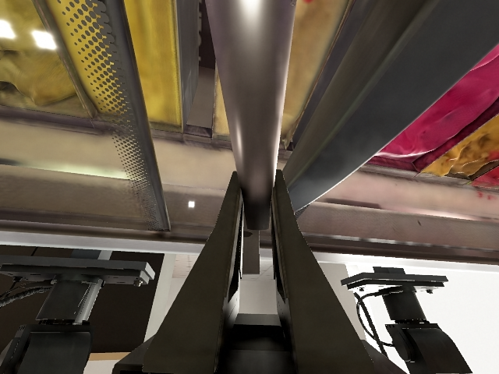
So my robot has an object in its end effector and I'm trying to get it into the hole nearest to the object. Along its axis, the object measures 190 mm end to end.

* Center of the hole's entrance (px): [241, 233]
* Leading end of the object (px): [257, 228]
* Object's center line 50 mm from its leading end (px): [257, 200]
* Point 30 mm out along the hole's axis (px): [248, 227]
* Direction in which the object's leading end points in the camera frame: [0.05, 0.49, 0.87]
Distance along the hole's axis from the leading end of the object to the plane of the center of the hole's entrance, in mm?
Hard to tell when looking along the axis: roughly 3 to 21 mm. A look from the side would settle it.
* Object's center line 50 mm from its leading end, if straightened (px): [279, 212]
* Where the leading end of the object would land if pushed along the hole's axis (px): [253, 231]
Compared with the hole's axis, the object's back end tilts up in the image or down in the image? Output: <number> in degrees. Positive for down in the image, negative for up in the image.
-8
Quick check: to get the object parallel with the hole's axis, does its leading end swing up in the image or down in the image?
Up
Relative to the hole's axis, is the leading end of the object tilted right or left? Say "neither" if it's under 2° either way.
Right
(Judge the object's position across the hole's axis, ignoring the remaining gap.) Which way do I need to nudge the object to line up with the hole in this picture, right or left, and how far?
Left, 9.7 mm
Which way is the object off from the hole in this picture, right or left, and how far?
Right, 9.7 mm
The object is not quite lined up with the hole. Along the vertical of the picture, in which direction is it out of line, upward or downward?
Upward
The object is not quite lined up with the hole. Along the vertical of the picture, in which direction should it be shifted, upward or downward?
Downward
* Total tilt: 16°
